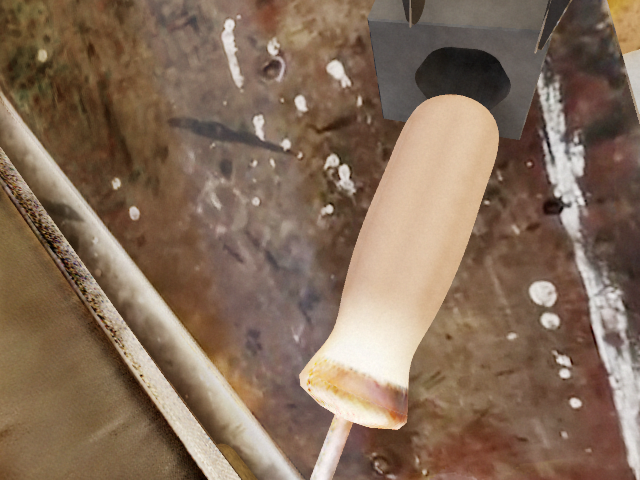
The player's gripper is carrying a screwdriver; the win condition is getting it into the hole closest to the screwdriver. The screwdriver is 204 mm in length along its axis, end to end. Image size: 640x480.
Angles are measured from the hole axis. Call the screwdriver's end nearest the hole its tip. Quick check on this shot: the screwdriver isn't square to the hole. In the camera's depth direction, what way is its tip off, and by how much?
Toward the camera, 2°
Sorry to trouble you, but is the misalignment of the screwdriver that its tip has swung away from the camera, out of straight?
No
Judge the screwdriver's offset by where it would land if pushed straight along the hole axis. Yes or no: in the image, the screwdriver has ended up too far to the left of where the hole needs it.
No
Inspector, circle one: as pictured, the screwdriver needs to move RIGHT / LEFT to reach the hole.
Left
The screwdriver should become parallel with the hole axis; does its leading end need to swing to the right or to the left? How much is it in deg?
Left, 2°
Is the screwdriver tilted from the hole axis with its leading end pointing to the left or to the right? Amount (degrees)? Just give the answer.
Right, 2°
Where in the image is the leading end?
[458, 113]
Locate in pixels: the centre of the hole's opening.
[460, 83]
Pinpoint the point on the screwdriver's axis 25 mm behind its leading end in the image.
[435, 175]
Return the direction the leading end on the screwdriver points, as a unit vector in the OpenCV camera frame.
[0.38, -0.89, 0.25]
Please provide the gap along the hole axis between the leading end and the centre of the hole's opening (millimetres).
13.7 mm
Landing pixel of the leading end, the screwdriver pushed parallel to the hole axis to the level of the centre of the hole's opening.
[469, 81]
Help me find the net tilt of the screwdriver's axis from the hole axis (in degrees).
3°
